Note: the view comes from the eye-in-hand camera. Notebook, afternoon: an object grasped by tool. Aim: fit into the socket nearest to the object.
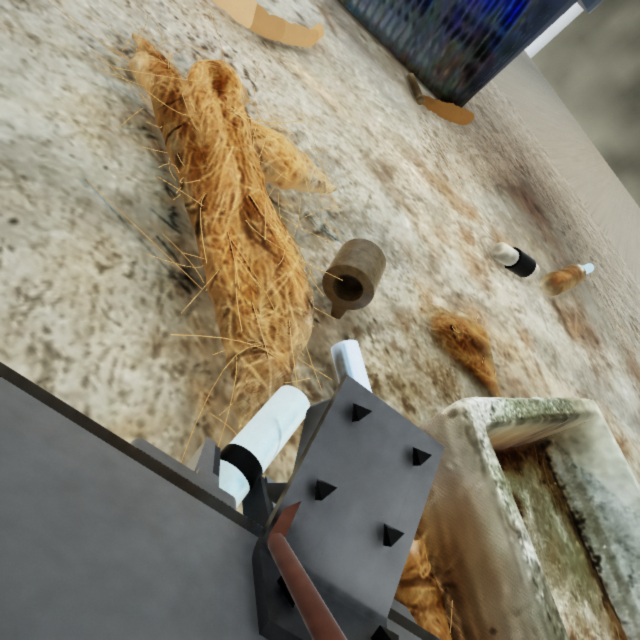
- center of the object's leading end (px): (293, 400)
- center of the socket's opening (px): (347, 288)
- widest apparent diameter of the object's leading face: 38 px
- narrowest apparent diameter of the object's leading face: 24 px
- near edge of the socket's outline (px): (353, 276)
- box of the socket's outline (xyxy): [332, 274, 363, 301]
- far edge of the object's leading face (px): (288, 411)
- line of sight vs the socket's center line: 37.4°
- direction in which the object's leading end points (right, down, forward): [0.46, -0.47, 0.76]
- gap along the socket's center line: 100.1 mm
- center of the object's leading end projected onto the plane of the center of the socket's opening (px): (349, 290)
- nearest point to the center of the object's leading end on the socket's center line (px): (291, 398)

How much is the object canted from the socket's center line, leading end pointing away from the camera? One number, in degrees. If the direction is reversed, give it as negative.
3.5

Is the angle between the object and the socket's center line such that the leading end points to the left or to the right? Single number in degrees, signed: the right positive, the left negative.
10.2

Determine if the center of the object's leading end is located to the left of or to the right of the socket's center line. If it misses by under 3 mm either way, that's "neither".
neither

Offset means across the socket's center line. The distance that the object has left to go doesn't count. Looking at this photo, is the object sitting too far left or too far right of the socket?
It's sitting too far right.
